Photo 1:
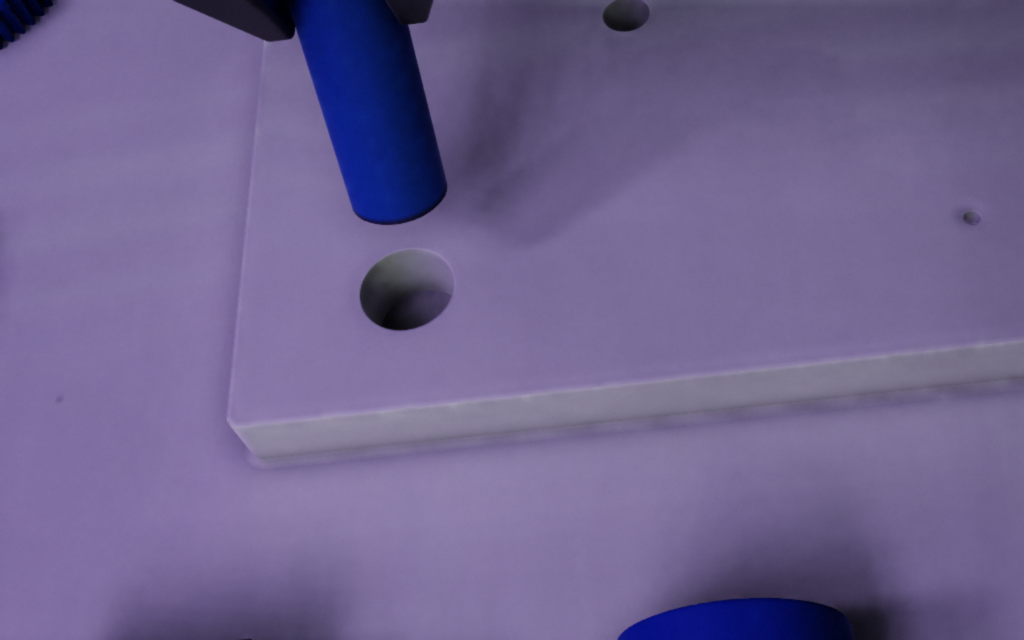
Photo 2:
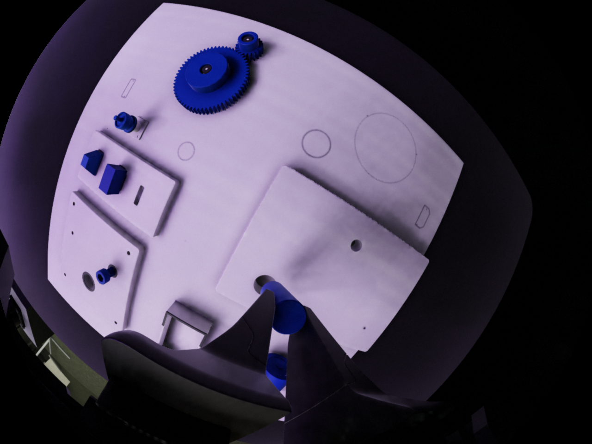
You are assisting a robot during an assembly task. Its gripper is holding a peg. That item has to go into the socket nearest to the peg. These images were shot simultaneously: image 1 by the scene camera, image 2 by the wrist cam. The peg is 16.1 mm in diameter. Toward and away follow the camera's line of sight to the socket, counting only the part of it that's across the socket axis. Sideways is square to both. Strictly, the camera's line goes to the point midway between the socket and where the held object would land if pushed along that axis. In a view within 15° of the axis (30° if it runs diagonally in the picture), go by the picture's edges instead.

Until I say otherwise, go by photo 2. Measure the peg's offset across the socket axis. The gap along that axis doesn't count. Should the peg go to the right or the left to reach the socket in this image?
The left
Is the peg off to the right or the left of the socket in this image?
The right
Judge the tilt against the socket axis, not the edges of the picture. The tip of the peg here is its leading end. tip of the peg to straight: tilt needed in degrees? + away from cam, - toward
-15°
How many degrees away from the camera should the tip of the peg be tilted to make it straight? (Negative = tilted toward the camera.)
-15°
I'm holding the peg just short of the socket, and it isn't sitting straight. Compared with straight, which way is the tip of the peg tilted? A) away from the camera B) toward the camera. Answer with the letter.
A
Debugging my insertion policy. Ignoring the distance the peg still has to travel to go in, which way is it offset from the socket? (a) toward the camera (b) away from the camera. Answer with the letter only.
a
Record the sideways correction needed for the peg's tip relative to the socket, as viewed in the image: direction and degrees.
Right, 7°
